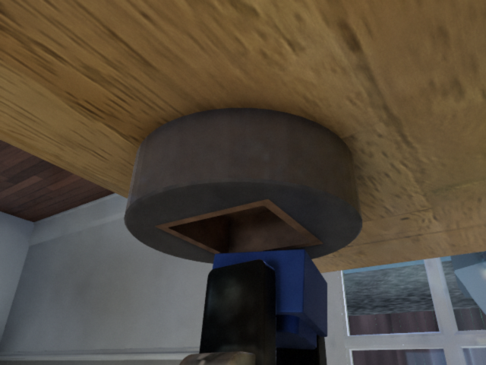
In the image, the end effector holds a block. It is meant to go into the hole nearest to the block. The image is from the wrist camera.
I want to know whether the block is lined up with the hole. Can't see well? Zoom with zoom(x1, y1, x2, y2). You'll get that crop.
zoom(110, 85, 390, 365)
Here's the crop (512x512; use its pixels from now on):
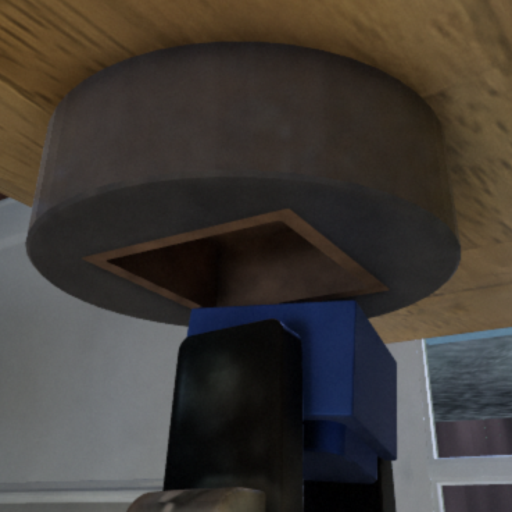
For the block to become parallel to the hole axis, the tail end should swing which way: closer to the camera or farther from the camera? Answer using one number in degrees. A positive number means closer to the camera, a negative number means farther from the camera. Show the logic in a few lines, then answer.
If it were straight, the block would be seen about 75° from end-on
It's seen about 70° from end-on
Its tail end leans 75 - 70 = 5° closer to the camera, so its leading end points farther from the camera
Final answer: -5
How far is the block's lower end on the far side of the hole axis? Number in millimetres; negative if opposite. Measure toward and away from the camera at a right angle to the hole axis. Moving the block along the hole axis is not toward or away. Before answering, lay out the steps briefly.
Leading end at x=298, y=335, hole at x=242, y=274
Gap along the axis ≈ 5.0 mm
Pushed straight in, it lands at x=297, y=310
Its miss has a component of 35.5 px farther from the camera
Scale that way ≈ 1.72 px/mm
Offset = 35.5 / 1.72 = 20.6 mm
Final answer: 20.6
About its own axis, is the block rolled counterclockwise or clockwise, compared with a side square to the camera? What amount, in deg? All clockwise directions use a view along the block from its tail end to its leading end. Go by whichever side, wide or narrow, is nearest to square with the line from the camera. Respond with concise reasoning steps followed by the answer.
Across its leading end, its midline runs from x=225, y=338 to x=378, y=333
Square to the camera, that would run from x=218, y=327 to x=380, y=344
So it's rolled about 21° counterclockwise
Final answer: 21° counterclockwise
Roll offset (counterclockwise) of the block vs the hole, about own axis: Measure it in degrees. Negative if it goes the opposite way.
-8
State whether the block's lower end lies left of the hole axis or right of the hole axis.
right
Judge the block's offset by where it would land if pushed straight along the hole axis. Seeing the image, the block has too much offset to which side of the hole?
The right
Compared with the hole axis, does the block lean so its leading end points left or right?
right
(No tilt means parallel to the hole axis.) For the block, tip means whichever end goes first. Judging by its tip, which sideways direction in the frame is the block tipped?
Right
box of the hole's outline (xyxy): [104, 220, 369, 313]
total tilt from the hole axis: 7°
